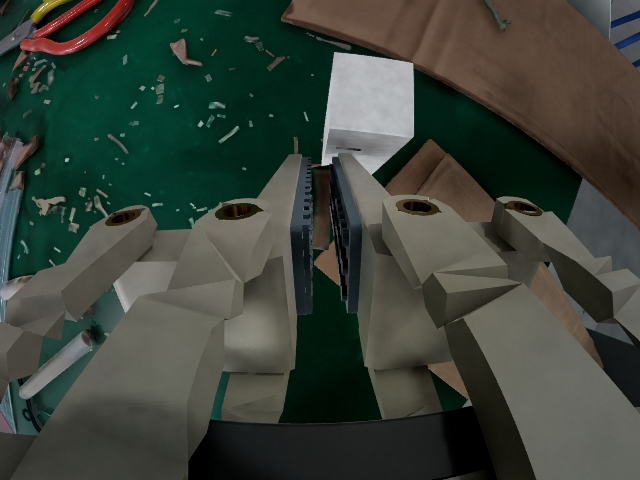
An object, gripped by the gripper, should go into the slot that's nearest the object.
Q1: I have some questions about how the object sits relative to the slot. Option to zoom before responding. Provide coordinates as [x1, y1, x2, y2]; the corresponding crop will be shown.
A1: [280, 100, 430, 250]
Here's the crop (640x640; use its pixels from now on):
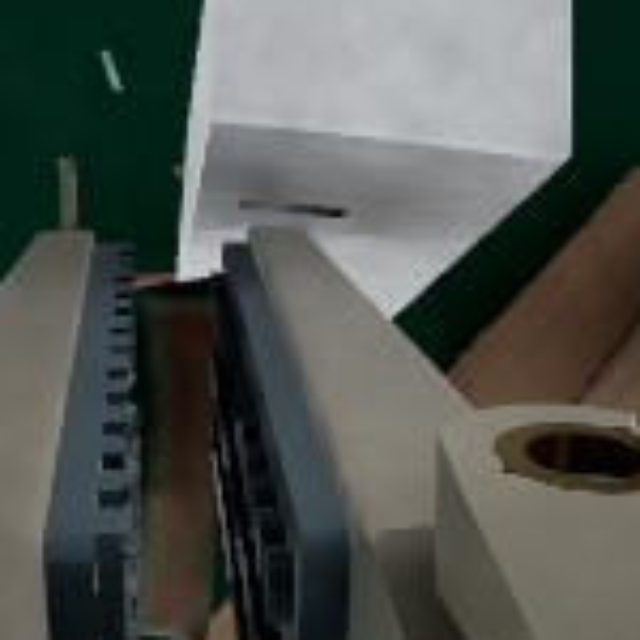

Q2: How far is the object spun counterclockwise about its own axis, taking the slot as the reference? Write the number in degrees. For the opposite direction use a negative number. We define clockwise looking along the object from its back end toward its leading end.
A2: 16

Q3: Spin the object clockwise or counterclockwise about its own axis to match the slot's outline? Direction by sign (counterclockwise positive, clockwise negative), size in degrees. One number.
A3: -16

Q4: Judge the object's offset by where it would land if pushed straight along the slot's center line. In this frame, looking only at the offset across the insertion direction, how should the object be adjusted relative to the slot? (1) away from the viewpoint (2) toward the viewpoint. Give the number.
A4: 2

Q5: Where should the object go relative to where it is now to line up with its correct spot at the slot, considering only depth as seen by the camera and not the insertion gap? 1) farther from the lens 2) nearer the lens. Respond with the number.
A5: 2

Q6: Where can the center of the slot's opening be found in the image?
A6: [293, 208]

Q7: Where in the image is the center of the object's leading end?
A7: [189, 274]

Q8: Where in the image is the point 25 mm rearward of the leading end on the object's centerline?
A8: [166, 580]

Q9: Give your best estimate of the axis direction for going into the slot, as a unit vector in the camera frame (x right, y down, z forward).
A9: [0.07, -1.00, -0.03]

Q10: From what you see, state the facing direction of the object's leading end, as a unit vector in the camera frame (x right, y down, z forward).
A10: [0.08, -1.00, -0.04]

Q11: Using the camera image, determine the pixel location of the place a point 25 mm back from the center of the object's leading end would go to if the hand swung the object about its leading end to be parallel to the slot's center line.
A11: [167, 580]

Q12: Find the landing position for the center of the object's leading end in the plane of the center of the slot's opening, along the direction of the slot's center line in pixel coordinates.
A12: [194, 208]
